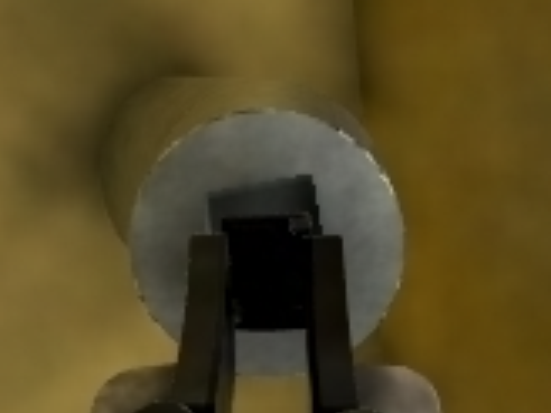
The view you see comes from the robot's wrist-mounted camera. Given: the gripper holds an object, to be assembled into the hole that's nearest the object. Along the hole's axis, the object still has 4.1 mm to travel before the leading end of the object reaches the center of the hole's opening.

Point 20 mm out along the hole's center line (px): (263, 290)
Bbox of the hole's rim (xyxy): [198, 173, 333, 318]
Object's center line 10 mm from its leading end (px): (265, 290)

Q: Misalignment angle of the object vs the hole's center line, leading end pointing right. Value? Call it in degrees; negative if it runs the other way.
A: -1.6
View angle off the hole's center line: 21.5 degrees
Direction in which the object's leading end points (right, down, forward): [0.01, -0.14, 0.99]
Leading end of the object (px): (265, 264)
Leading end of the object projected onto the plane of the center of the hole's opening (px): (265, 255)

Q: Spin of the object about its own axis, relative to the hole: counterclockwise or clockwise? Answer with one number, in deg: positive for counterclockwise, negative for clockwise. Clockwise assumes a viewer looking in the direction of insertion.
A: -8.8

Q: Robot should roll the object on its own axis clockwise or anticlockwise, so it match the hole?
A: anticlockwise

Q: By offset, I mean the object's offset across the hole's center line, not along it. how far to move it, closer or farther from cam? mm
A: closer, 1.9 mm

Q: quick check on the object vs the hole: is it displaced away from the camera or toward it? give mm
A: away from the camera, 1.9 mm
